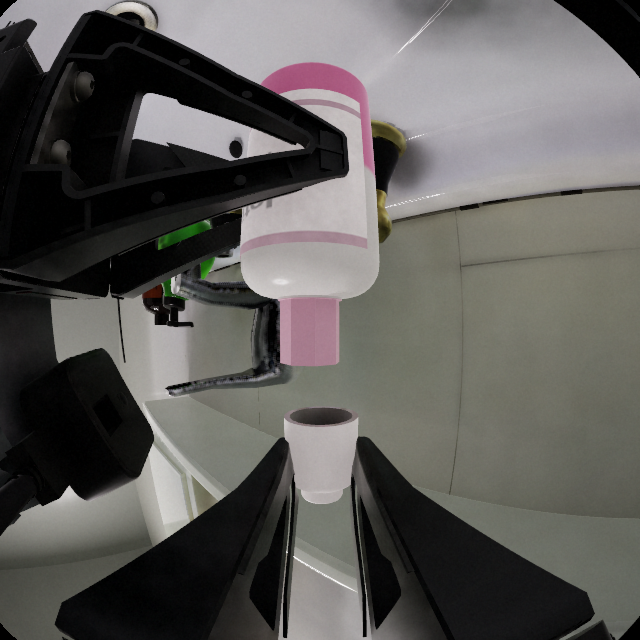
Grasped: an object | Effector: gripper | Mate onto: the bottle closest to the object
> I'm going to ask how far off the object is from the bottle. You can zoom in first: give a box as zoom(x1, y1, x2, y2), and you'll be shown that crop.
zoom(190, 310, 420, 540)
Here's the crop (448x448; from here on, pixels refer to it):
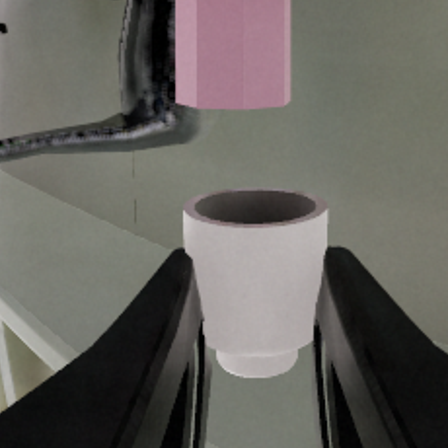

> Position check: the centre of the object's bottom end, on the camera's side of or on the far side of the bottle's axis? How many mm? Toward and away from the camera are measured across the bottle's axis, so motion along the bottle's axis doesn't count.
Can't tell exactly from this view: somewhere between 2.0 mm to the camera's side and 9.0 mm to the far side. A closer look or another angle would help.

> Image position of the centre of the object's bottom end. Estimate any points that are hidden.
(255, 205)

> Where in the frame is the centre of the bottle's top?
(234, 102)

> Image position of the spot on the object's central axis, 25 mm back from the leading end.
(256, 338)

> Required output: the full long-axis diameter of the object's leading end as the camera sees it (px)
145 px

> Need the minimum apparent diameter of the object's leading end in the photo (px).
40 px

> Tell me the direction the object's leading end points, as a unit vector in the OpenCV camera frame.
[-0.01, -1.00, 0.03]

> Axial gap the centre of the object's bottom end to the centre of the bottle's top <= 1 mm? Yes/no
no

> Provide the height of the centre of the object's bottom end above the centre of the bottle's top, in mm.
17.1 mm

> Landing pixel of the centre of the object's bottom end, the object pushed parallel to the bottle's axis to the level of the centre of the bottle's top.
(254, 102)

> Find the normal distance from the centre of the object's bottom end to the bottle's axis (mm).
3.3 mm
